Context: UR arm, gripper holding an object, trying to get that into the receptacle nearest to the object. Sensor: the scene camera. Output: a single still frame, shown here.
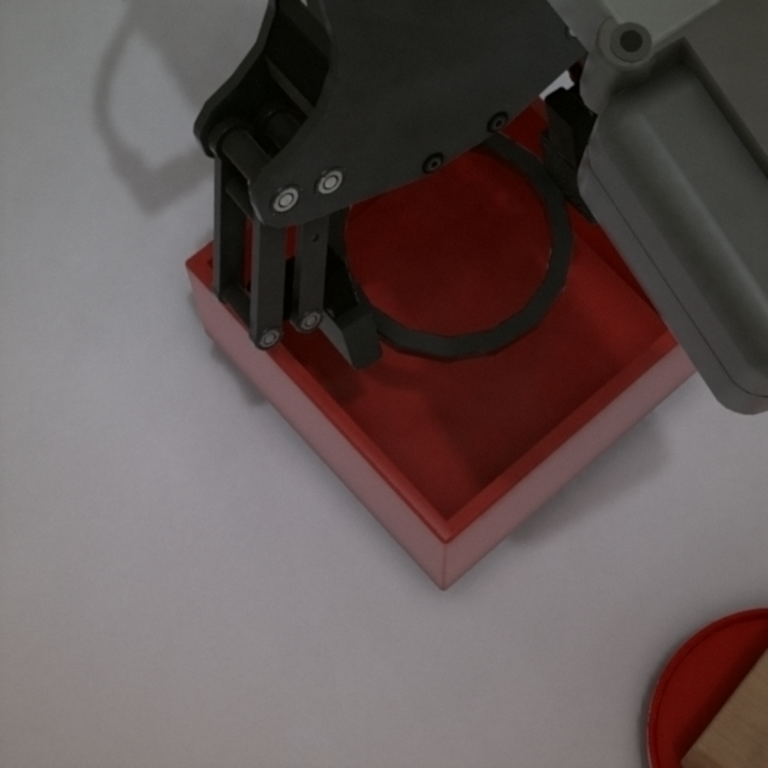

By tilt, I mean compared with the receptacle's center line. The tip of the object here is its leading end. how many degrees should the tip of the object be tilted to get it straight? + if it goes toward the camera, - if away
+3°

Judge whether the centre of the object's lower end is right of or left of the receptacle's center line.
left

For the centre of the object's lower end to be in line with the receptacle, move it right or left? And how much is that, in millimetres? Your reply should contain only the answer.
3 mm right

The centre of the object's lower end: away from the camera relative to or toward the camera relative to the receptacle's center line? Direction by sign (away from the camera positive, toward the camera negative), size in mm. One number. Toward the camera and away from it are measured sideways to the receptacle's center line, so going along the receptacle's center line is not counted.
3

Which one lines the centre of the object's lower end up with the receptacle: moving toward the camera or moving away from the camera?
toward

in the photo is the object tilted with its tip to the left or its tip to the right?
left

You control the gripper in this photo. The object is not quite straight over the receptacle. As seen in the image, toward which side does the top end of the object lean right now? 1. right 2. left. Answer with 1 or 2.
1

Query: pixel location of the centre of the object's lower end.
(447, 244)

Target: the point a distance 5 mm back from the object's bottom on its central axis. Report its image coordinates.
(448, 236)

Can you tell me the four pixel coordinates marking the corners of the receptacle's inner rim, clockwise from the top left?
(204, 262), (472, 47), (718, 288), (446, 523)

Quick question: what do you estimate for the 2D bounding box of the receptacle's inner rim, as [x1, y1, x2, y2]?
[204, 47, 718, 523]

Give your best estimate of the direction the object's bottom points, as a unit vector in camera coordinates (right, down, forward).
[-0.03, 0.28, 0.96]

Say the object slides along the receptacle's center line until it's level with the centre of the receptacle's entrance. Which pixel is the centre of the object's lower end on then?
(446, 262)

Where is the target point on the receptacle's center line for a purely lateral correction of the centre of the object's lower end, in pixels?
(460, 257)

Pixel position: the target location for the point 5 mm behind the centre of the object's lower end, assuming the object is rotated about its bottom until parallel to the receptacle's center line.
(447, 235)
